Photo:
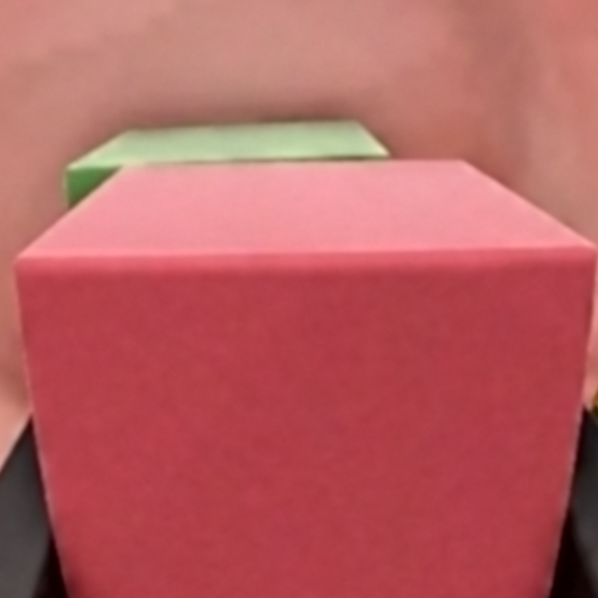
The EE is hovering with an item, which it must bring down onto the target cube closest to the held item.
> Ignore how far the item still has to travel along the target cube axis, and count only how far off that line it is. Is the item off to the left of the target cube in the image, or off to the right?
It's off to the right.

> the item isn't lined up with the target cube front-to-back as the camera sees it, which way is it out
forward, toward the camera

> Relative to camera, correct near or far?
Far

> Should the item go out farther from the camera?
Yes
